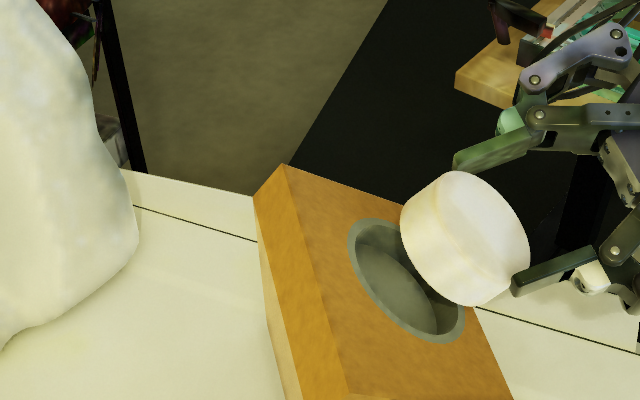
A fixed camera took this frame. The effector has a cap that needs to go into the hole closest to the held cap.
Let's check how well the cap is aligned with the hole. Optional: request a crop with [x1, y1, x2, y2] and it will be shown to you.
[330, 130, 560, 360]
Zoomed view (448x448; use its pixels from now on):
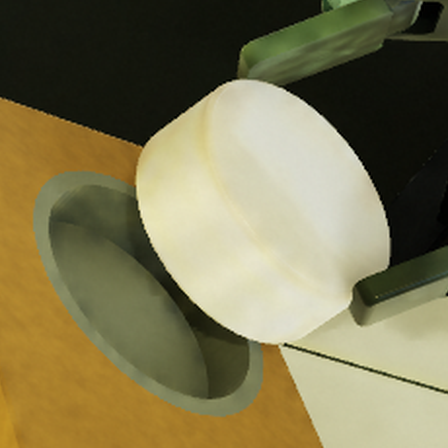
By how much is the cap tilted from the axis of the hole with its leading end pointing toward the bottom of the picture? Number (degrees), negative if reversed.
-5
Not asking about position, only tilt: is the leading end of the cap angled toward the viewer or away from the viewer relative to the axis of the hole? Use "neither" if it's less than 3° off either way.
Away
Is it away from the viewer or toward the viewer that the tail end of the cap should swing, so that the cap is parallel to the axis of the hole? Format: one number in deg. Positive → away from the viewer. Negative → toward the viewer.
8
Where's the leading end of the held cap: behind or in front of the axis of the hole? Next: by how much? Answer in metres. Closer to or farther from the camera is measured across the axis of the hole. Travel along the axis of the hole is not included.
0.012 m behind
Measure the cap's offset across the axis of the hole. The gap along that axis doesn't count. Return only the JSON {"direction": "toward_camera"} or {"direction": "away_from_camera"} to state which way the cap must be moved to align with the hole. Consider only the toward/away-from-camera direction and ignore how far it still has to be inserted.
{"direction": "toward_camera"}
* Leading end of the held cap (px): x=227, y=234
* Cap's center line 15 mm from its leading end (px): x=269, y=204
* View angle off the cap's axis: 56°
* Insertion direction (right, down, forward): [-0.59, 0.63, 0.51]
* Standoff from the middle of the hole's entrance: 0.020 m
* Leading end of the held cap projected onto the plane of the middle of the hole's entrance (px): x=175, y=280
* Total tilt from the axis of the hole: 9°
